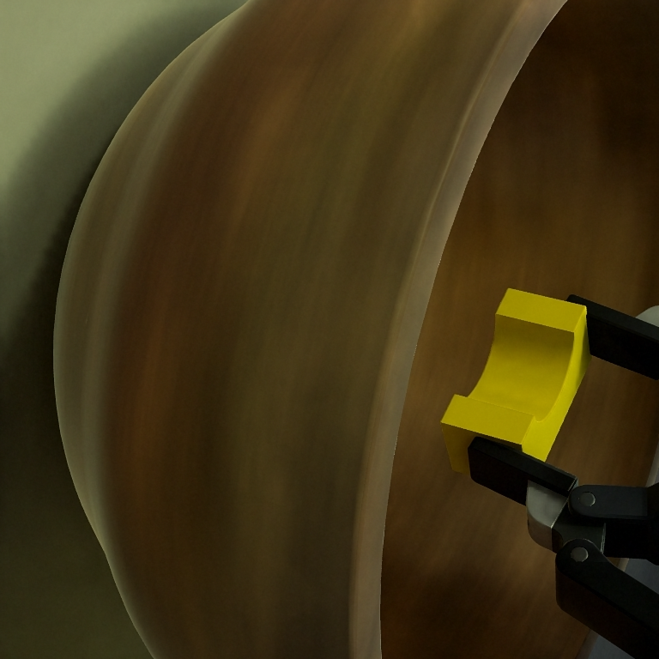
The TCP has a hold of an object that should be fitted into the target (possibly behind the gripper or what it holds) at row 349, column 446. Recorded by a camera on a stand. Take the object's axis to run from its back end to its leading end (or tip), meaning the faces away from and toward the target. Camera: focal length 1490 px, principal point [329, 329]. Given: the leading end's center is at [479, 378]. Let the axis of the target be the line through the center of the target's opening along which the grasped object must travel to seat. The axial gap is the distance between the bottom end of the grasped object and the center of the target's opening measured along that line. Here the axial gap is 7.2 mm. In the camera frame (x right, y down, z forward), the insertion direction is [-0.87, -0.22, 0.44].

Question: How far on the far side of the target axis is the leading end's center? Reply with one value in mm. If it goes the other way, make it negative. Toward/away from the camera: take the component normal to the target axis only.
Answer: 18.8

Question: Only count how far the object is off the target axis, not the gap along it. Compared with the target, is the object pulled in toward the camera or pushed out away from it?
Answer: Pushed out

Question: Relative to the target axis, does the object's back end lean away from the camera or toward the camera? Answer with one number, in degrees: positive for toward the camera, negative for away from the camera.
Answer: -1

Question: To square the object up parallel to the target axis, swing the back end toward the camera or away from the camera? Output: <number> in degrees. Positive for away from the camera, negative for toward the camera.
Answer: -1

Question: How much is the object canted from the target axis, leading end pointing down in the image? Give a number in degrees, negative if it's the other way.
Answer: 0

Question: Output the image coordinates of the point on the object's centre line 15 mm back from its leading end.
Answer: [520, 388]

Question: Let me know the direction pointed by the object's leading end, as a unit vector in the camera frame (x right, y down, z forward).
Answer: [-0.88, -0.23, 0.42]

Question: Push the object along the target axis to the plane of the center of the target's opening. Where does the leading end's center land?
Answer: [460, 373]

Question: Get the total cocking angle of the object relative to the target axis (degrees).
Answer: 2°
